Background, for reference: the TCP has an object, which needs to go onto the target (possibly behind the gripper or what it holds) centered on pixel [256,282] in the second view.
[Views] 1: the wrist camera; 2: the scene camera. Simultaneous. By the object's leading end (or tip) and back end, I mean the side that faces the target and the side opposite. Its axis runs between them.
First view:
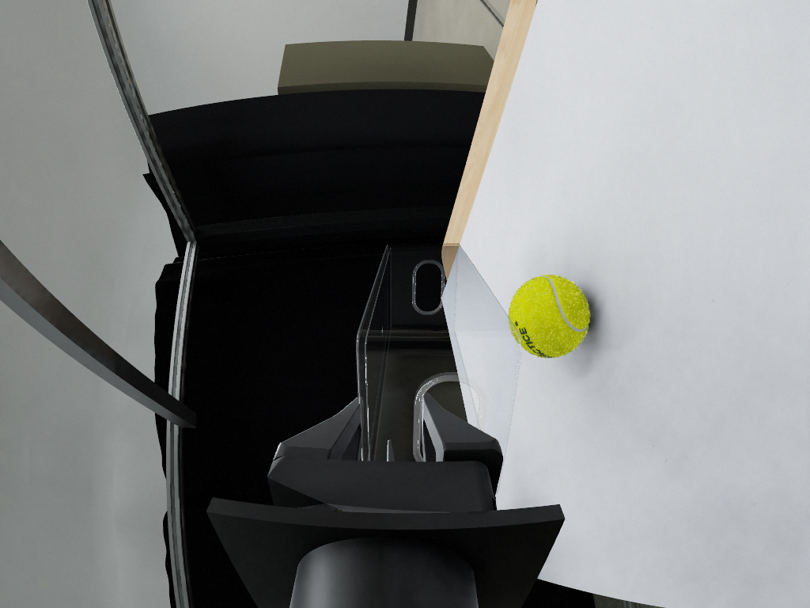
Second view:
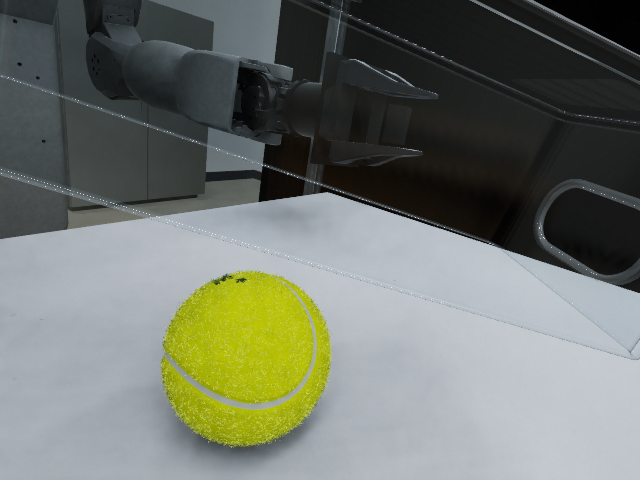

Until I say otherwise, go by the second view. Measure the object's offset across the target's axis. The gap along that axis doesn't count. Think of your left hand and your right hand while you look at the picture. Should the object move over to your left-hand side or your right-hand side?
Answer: It should move over to the left-hand side.
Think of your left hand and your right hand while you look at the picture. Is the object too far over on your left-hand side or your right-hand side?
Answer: It's too far over on the right-hand side.
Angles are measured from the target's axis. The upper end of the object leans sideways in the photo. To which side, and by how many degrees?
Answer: Right, 11.1°
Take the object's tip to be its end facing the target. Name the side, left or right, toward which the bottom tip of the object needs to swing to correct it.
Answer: right
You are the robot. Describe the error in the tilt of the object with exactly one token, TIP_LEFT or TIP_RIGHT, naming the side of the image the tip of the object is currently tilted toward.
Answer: TIP_LEFT
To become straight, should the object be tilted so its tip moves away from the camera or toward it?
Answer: It should be tilted so its tip moves toward the camera.
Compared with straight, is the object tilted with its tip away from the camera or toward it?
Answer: It's tilted with its tip away from the camera.
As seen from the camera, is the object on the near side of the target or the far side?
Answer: far
